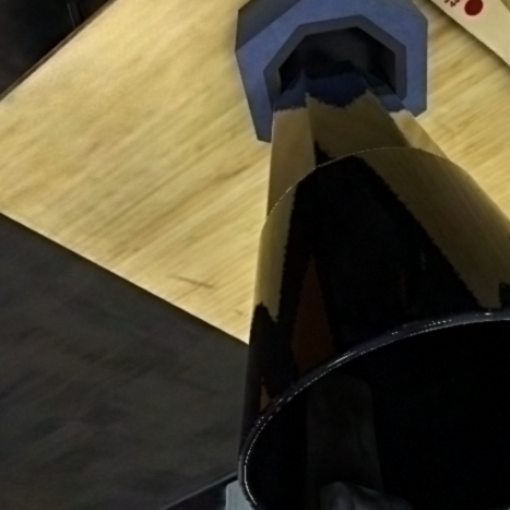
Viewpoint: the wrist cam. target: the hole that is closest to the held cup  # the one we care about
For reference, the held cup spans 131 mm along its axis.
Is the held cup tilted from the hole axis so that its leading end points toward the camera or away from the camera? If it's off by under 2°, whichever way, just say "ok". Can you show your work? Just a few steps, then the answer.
Leading end at (333, 113)
50 mm back along its center line: (355, 182)
If it were straight, that would be at (354, 193)
The difference has a component of 9.6 px toward the camera
At about 1.99 px/mm, that's 9.6 / 1.99 = 4.8 mm
Its tail end leans asin(4.8 / 50) = 6° that way, so its leading end points away from the camera
Answer: Away

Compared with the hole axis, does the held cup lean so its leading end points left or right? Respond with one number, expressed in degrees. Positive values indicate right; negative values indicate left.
-2

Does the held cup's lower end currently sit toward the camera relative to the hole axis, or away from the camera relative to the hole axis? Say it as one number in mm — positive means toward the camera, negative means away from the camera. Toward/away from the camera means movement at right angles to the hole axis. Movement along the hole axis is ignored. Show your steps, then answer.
Leading end at (333, 113), hole at (337, 84)
Gap along the axis ≈ 23.0 mm
Pushed straight in, it lands at (326, 87)
Its miss has a component of 0.1 px away from the camera
Scale that way ≈ 1.68 px/mm
Offset = 0.1 / 1.68 = 0.1 mm
Answer: -0.1
